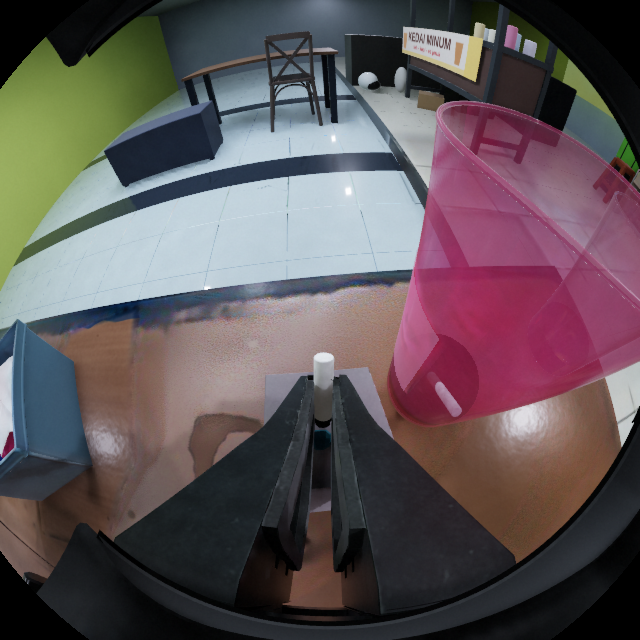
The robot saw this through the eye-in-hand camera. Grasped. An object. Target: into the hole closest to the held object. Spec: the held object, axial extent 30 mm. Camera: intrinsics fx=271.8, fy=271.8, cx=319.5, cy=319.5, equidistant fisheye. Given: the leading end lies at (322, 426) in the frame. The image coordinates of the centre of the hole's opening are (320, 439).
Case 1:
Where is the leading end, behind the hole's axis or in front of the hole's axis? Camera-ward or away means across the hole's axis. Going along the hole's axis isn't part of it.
Behind
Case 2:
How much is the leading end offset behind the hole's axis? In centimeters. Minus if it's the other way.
0.18
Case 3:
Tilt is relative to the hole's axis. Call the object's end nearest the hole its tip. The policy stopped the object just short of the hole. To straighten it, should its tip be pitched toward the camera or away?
Its tip should be pitched away from the camera.
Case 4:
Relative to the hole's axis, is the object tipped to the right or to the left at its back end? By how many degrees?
Left, 1°
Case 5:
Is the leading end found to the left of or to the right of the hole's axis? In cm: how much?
Right, 0.05 cm
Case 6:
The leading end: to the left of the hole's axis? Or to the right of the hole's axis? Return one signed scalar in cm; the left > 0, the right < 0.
-0.05
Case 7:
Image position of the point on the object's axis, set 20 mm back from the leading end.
(323, 382)
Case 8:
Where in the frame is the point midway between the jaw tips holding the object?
(323, 388)
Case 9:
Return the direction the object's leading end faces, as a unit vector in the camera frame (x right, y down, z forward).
[0.00, 0.94, 0.35]
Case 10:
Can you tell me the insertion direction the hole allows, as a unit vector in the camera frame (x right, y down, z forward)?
[-0.01, 0.83, 0.55]
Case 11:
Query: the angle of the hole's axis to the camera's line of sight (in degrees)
31°
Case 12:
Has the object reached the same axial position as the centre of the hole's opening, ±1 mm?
No
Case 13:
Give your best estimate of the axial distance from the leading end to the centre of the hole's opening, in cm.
0.70 cm
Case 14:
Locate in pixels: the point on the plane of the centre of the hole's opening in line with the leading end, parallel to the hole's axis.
(322, 435)
